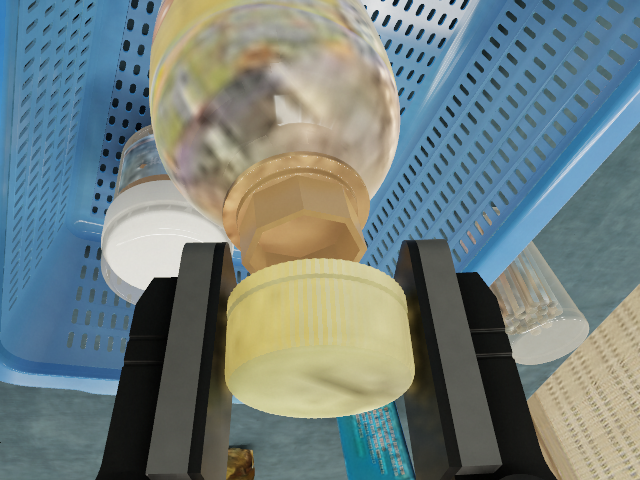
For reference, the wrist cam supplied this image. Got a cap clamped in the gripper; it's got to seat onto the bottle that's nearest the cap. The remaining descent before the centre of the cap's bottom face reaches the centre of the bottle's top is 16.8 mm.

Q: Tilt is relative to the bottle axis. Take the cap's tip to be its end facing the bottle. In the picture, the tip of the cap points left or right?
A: right
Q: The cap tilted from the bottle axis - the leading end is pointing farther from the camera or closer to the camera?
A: closer
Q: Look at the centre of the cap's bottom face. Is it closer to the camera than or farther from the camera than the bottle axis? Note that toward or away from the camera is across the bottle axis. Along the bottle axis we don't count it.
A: closer
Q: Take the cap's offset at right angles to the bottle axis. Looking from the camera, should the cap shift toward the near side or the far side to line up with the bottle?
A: Far side
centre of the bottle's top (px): (305, 256)
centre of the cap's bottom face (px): (316, 308)
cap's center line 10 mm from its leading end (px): (318, 363)
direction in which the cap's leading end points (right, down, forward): [-0.03, -0.80, 0.60]
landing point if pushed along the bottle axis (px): (304, 240)
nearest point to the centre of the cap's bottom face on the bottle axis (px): (318, 324)
